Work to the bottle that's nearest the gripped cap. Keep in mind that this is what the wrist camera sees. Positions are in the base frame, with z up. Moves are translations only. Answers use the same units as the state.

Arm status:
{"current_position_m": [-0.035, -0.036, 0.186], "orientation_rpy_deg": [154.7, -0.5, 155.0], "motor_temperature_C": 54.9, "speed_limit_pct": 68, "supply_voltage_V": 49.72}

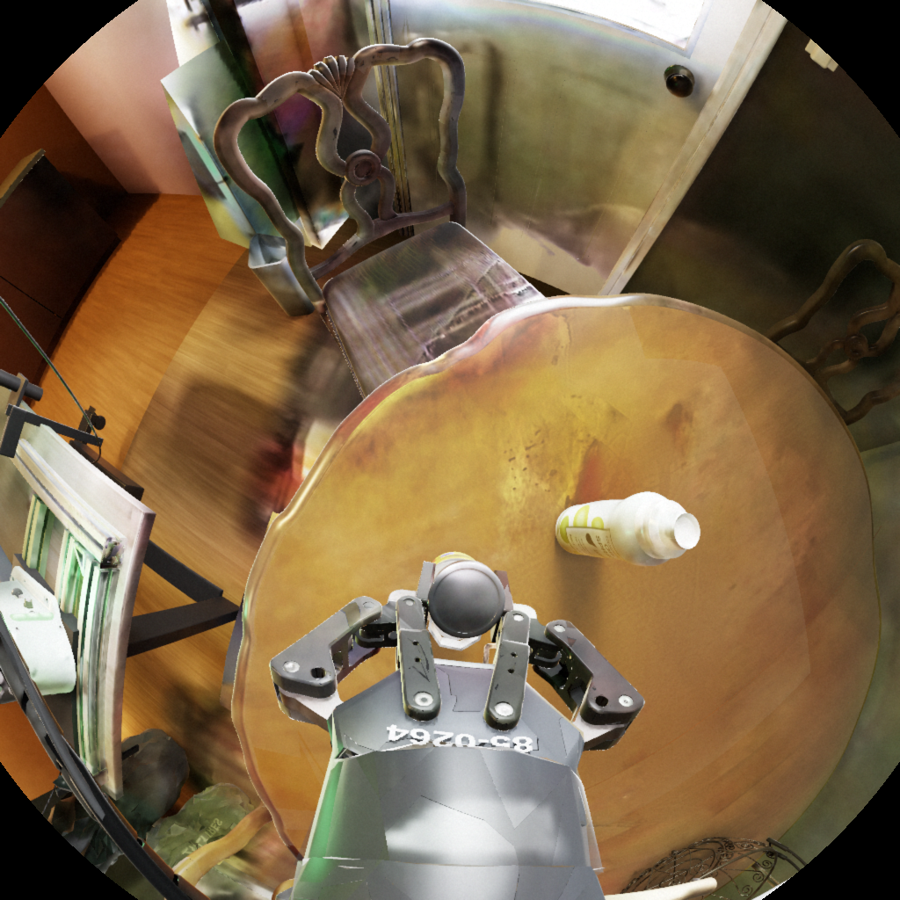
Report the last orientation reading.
[154.7, -0.5, 155.0]
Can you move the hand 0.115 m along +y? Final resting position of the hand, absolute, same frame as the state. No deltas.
[-0.035, 0.079, 0.186]
